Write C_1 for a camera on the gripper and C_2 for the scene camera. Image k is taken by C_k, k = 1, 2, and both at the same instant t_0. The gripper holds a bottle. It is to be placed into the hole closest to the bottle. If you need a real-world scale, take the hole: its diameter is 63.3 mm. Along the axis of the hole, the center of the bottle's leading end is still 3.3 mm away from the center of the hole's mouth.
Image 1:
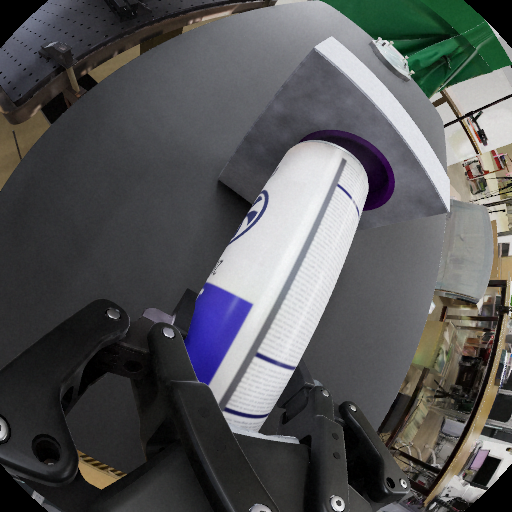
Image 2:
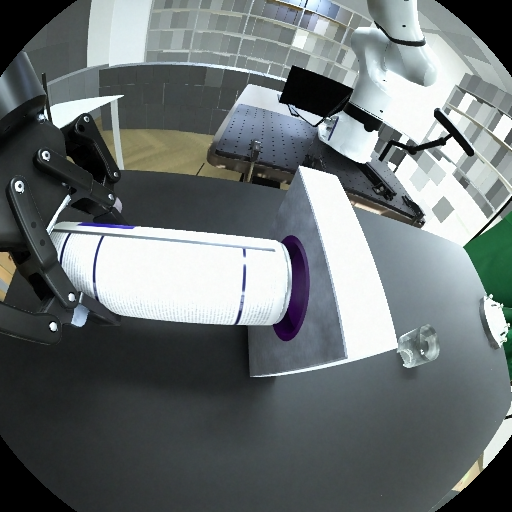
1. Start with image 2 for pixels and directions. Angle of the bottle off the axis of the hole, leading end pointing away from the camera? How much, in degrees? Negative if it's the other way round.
1
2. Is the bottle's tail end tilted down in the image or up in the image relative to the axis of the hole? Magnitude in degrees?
0°
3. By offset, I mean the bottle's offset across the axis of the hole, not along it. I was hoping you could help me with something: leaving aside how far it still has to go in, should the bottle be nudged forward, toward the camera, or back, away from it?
forward
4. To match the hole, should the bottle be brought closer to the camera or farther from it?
Closer
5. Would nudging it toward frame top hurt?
Yes
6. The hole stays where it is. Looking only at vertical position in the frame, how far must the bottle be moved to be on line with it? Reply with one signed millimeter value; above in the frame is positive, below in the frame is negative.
-3.2 mm
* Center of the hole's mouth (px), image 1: x=342, y=175
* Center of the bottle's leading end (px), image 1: x=326, y=174
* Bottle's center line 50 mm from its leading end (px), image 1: x=297, y=234
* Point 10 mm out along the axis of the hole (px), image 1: x=337, y=185
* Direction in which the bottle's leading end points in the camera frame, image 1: [0.47, -0.84, 0.28]
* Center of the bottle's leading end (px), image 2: x=275, y=282
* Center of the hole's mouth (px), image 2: x=284, y=288
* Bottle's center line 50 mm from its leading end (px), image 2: x=204, y=278
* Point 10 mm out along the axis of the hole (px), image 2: x=270, y=287
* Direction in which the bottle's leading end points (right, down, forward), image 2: [0.96, 0.09, 0.25]
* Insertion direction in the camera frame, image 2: [0.97, 0.09, 0.23]
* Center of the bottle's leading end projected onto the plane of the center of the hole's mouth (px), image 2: x=279, y=283
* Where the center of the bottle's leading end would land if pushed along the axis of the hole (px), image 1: x=327, y=171
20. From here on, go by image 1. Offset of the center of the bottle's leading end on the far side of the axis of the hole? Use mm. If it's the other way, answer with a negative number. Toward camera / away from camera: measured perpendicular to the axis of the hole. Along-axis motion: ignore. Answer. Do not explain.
3.3
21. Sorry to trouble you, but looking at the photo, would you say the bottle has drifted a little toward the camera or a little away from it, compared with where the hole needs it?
away
